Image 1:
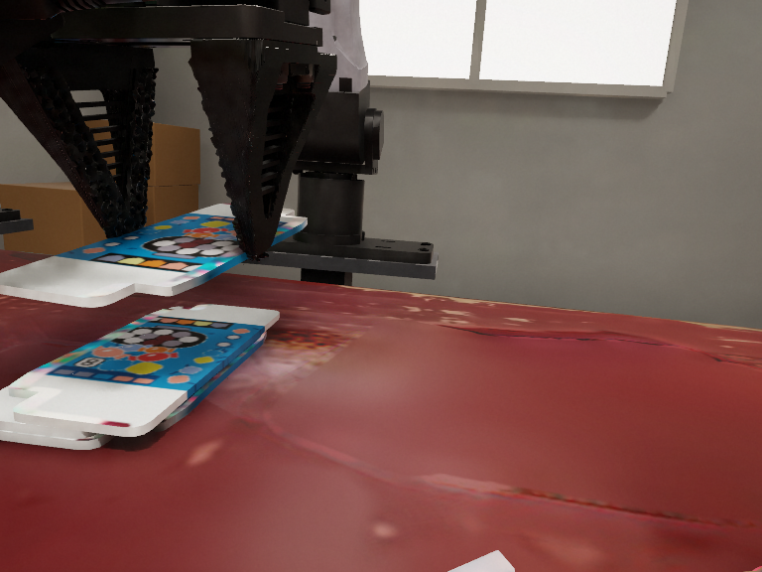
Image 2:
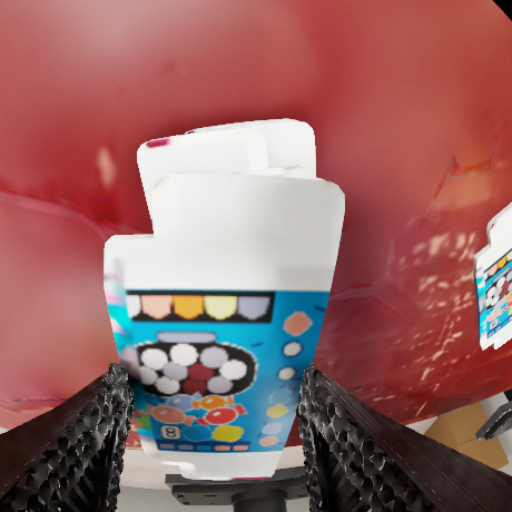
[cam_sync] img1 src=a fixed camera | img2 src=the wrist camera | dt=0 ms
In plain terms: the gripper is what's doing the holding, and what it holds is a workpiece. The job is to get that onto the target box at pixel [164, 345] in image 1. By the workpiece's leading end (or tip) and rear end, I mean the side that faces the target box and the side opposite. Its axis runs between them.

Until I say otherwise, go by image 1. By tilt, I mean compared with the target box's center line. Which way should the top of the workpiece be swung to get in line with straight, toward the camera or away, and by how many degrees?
Away from the camera, 5.8°
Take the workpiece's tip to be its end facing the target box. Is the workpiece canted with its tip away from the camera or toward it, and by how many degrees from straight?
Tip away from the camera, 5.8°
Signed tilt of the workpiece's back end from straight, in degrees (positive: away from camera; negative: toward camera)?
-5.8°
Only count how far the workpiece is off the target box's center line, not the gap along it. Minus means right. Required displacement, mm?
12.1 mm
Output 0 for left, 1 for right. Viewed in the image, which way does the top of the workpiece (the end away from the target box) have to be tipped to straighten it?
1
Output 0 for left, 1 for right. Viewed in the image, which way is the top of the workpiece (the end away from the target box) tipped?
0
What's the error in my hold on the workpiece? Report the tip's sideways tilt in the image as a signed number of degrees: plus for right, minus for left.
4.4°
